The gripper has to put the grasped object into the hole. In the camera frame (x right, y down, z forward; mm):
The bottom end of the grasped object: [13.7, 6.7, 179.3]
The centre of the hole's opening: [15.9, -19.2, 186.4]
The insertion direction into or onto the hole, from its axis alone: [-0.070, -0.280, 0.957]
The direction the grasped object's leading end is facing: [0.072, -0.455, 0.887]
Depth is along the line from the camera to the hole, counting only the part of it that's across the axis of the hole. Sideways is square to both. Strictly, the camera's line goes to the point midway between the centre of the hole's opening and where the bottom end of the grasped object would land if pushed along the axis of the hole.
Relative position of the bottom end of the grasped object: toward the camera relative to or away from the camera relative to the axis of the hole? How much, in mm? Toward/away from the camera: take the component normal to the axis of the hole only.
18 mm away
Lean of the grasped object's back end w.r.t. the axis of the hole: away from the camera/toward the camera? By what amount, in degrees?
5 deg away
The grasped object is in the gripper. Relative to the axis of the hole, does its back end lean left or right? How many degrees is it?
13 deg left
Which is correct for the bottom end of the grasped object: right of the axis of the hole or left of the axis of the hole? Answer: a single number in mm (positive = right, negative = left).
-15
